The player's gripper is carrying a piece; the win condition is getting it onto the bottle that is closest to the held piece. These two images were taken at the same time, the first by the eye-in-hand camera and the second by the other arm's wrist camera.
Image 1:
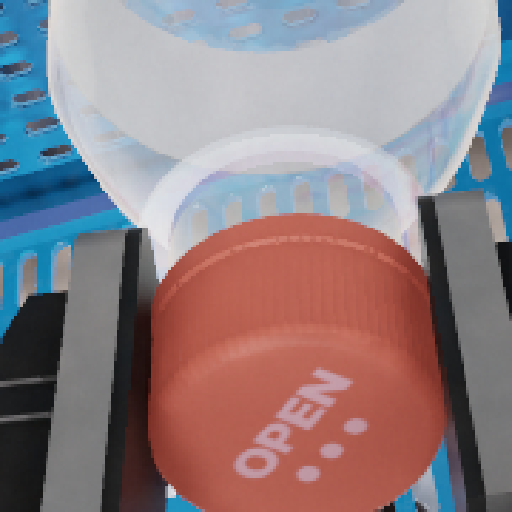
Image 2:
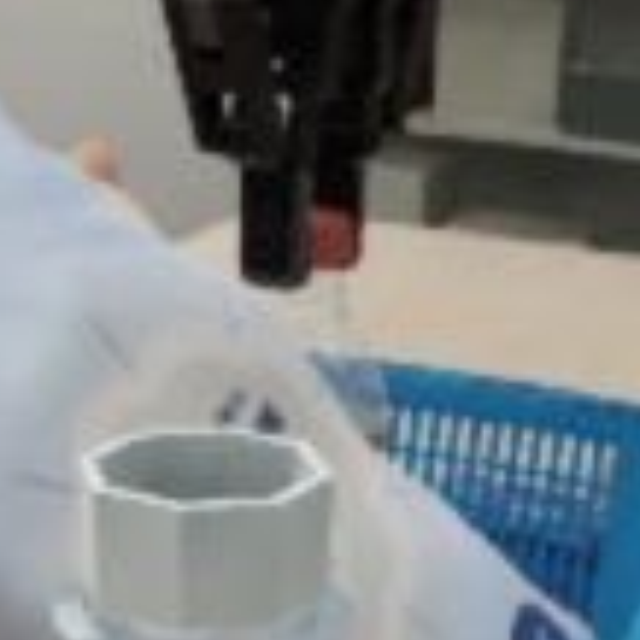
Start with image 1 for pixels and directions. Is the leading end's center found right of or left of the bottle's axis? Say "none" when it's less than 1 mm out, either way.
none
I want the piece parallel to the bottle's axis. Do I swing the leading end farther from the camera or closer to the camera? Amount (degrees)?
1 degree farther
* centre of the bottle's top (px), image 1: (286,251)
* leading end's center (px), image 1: (293,318)
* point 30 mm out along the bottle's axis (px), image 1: (299,491)
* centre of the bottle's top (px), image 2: (302,287)
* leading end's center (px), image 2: (304,260)
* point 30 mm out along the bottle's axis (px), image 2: (305,197)
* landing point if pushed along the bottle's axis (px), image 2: (303,287)
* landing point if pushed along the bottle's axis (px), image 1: (289,252)
